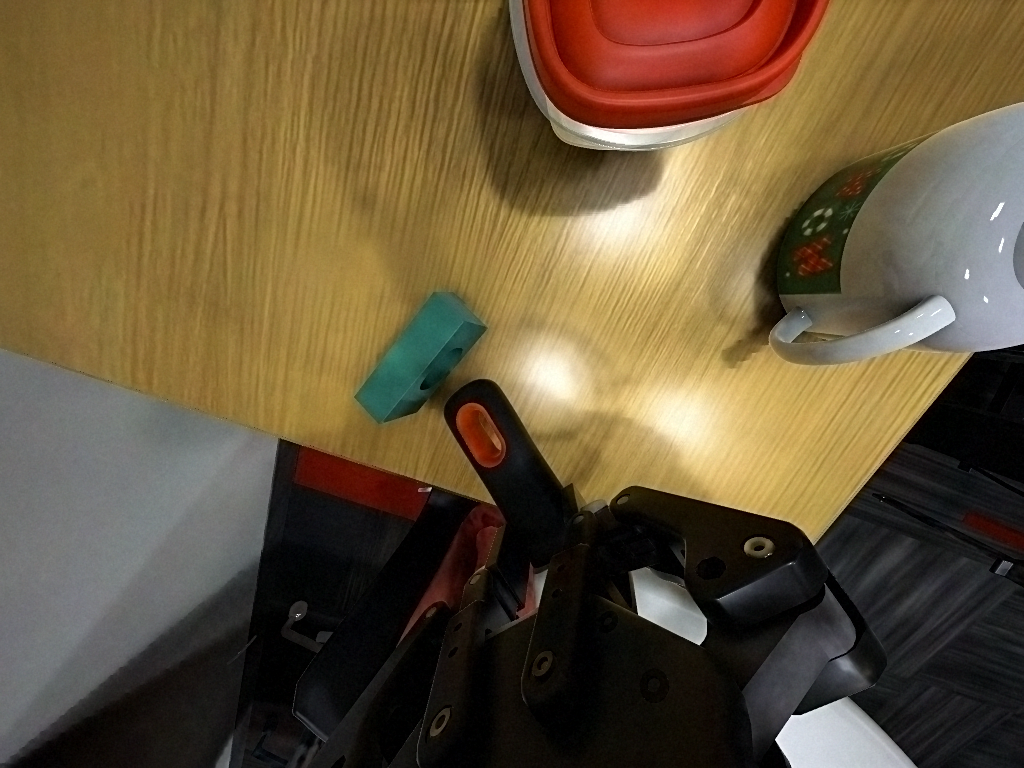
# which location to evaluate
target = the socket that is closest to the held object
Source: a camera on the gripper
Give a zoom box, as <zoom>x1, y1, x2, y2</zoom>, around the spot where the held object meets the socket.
<zoom>360, 200, 710, 550</zoom>
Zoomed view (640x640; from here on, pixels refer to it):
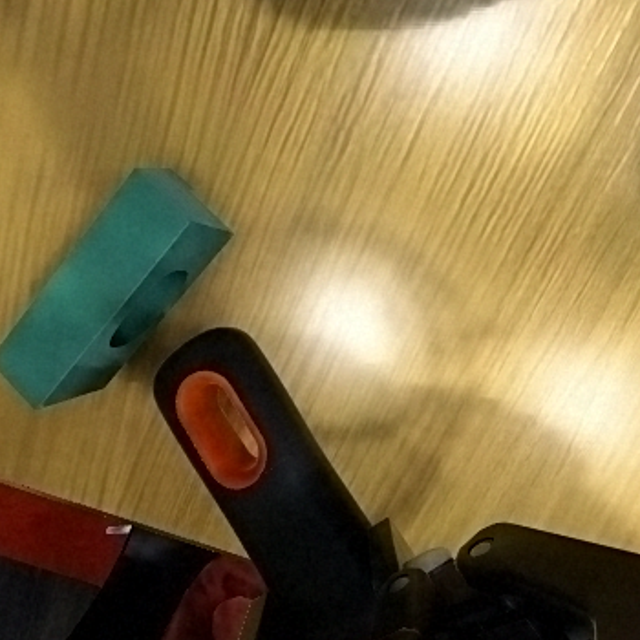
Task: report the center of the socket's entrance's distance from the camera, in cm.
20.5 cm
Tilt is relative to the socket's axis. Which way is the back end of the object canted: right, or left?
It's canted left.
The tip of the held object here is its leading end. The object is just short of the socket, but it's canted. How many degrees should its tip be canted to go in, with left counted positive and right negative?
+11°
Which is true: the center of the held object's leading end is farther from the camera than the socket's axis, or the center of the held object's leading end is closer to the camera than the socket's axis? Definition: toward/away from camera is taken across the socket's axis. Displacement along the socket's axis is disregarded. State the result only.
Closer
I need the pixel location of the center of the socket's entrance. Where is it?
x=148, y=309
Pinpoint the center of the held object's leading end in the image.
x=187, y=344
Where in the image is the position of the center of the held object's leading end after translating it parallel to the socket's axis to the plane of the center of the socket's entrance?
x=137, y=294
